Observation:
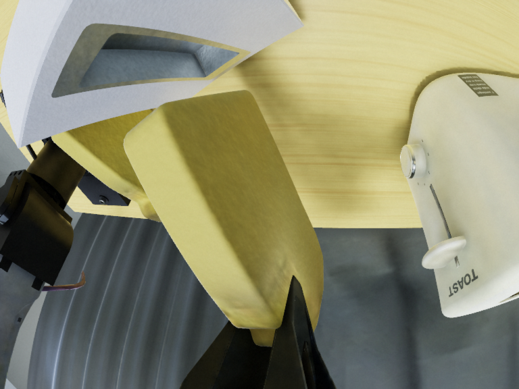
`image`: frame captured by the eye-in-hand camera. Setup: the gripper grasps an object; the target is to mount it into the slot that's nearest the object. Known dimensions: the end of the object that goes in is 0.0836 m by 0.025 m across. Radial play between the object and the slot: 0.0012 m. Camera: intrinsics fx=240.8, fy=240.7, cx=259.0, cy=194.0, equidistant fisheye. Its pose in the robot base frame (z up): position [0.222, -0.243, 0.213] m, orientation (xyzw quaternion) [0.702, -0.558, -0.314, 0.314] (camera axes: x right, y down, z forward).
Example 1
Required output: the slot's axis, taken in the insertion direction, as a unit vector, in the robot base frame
[0.60, 0.62, -0.50]

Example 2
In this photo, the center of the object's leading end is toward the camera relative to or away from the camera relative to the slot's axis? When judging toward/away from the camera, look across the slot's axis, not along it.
Away

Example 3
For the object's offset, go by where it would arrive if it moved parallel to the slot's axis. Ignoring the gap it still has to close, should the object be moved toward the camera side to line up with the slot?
Yes

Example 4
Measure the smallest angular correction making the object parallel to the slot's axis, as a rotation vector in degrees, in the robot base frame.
[0, 2, 3]

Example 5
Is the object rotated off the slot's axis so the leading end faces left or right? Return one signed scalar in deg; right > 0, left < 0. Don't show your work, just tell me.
1

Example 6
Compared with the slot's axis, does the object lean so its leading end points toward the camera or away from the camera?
Toward

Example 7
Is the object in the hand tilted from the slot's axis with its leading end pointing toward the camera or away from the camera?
Toward
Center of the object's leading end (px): (197, 104)
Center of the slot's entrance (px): (175, 61)
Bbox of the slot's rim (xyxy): [76, 32, 240, 88]
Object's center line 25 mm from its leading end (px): (220, 150)
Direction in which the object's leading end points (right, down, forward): [-0.43, -0.86, -0.28]
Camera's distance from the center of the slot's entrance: 11.4 cm
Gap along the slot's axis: 21 mm
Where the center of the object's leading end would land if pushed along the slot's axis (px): (179, 69)
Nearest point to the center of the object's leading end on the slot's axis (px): (194, 99)
